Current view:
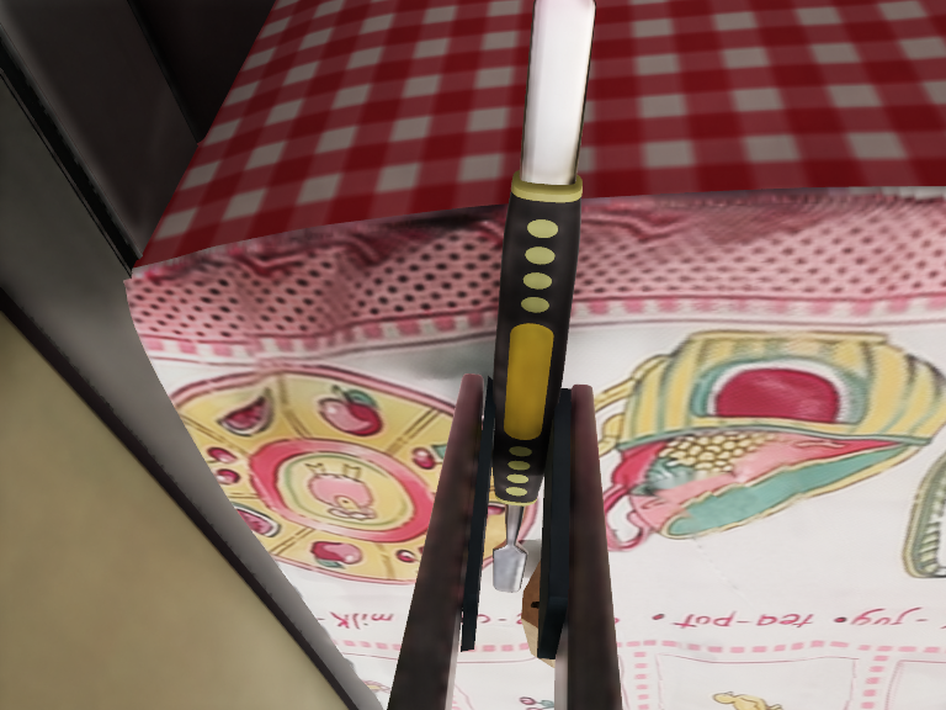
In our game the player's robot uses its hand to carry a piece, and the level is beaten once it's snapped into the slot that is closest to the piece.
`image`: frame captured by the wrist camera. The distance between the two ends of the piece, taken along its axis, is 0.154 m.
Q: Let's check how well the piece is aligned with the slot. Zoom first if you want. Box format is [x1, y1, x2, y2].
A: [450, 530, 590, 670]
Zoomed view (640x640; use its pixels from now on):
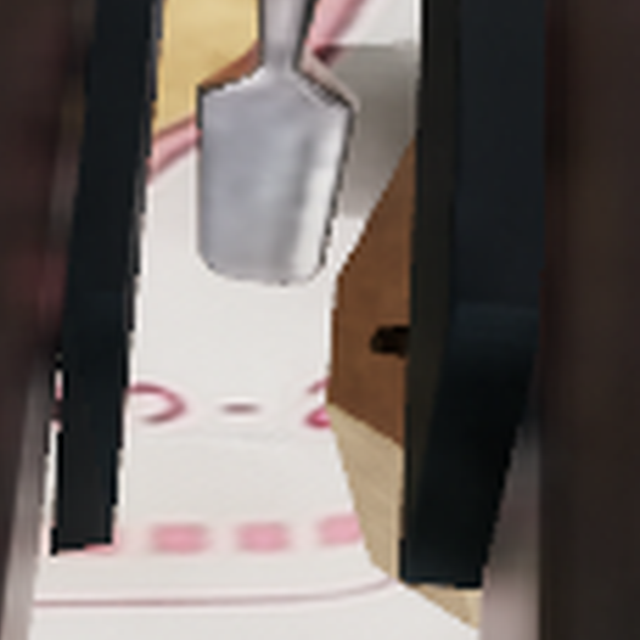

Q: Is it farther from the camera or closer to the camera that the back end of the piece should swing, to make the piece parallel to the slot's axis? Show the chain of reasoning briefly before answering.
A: Leading end at (258, 281)
20 mm back along its center line: (276, 106)
If it were straight, that would be at (204, 102)
The difference has a component of 18.5 px closer to the camera
At about 16.73 px/mm, that's 18.5 / 16.73 = 1.1 mm
Its back end leans asin(1.1 / 20) = 3° that way, so its leading end points farther from the camera
So: farther

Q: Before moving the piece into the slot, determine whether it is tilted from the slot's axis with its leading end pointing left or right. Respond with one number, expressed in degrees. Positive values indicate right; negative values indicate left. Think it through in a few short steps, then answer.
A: Leading end at (258, 281)
20 mm back along its center line: (276, 106)
If it were straight, that would be at (204, 102)
The difference has a component of 68.2 px right
At about 18.9 px/mm, that's 68.2 / 18.9 = 3.6 mm
Its back end leans asin(3.6 / 20) = 10° that way, so its leading end points left
So: -10

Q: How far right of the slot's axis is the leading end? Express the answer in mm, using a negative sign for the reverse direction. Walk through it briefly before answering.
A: Leading end at (258, 281), slot at (440, 342)
Gap along the axis ≈ 11.6 mm
Pushed straight in, it lands at (286, 374)
Its miss has a component of 157.6 px left
Scale that way ≈ 16.89 px/mm
Offset = 157.6 / 16.89 = 9.3 mm
So: -9.3

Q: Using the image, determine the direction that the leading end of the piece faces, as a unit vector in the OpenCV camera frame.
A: [-0.02, 0.68, 0.73]

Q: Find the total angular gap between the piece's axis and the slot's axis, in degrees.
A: 11°
